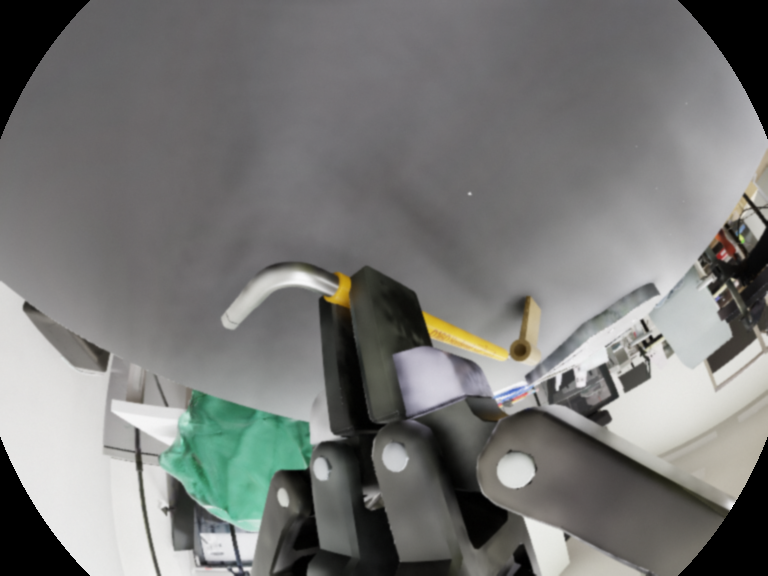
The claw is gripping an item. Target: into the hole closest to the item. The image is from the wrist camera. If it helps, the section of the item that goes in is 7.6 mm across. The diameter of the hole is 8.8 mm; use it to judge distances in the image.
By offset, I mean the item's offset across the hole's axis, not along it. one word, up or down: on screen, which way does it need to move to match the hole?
up
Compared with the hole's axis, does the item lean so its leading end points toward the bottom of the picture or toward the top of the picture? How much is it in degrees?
down, 0.5°
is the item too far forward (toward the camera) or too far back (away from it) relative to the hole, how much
too far back, 3.6 mm
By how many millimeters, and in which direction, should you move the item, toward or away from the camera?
3.6 mm toward the camera
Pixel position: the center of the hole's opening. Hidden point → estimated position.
[520, 350]
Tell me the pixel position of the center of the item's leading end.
[507, 356]
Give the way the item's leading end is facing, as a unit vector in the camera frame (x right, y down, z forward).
[0.65, 0.31, 0.69]
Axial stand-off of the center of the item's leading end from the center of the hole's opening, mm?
8.3 mm
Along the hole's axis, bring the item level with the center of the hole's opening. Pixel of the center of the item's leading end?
[511, 358]
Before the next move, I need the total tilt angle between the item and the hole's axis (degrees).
0.5°
